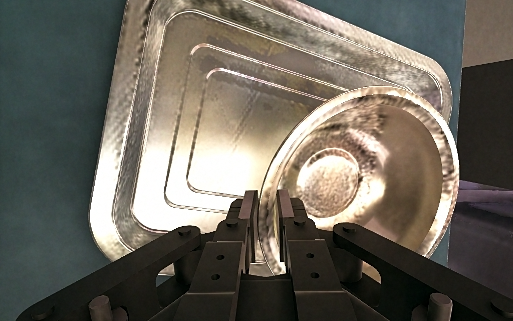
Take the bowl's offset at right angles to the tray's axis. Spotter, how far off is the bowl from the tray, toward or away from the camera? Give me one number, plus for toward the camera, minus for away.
-21.1 mm
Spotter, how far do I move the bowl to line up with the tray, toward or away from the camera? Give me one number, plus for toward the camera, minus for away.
+21.1 mm
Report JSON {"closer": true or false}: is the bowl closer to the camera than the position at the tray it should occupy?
{"closer": false}
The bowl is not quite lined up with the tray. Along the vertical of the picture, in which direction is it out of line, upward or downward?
Downward
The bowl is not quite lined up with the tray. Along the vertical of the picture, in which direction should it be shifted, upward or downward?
Upward
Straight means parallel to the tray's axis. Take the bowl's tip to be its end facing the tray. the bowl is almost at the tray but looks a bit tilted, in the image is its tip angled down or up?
its tip is angled up.
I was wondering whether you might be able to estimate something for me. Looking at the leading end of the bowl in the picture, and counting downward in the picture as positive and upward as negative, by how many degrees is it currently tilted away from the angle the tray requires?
-6°
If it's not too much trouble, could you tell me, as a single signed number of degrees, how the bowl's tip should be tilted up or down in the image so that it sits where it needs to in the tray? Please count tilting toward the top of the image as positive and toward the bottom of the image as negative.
-6°
